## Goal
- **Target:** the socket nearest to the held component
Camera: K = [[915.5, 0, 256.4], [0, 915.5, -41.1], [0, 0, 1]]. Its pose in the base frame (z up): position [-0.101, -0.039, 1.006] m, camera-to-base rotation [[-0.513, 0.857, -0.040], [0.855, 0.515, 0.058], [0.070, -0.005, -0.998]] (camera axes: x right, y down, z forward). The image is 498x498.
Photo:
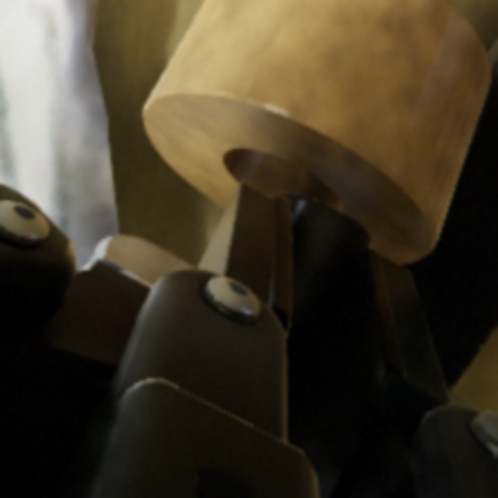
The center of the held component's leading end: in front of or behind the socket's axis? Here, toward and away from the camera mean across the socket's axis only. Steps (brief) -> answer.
Leading end at (325, 211), socket at (281, 185)
Gap along the axis ≈ 1.9 mm
Pushed straight in, it lands at (330, 199)
Its miss has a component of 8.1 px toward the viewer
Scale that way ≈ 2.63 px/mm
Offset = 8.1 / 2.63 = 3.1 mm
=> in front
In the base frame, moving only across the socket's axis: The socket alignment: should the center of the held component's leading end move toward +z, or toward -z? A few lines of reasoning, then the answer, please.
Move to the right ≈ -6.8 mm, along [-0.12, 0.97, 0.21]
Move away from the viewer ≈ 3.1 mm, along [0.48, 0.24, -0.84]
z: -6.8 × 0.21 + 3.1 × -0.84 = -4.0 mm
=> -z
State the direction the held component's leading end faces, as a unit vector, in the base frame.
[-0.92, -0.04, -0.39]
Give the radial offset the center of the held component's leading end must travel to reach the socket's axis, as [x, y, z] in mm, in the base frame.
[2.3, -5.9, -4.0]
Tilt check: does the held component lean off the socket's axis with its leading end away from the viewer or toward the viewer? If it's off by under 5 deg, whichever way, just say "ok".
toward
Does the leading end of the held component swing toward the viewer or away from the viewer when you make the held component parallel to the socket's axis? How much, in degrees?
7 deg away
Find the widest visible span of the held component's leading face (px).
107
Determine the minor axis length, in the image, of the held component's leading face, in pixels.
25
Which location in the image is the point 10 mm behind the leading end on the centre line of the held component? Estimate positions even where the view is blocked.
(296, 283)
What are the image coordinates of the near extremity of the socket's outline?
(290, 161)
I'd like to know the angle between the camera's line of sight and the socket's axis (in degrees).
70
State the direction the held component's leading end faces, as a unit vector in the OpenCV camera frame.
[0.41, -0.80, 0.43]
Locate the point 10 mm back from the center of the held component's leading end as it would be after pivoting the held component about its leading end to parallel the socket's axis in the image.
(296, 281)
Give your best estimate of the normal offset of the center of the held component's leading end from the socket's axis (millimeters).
7.5
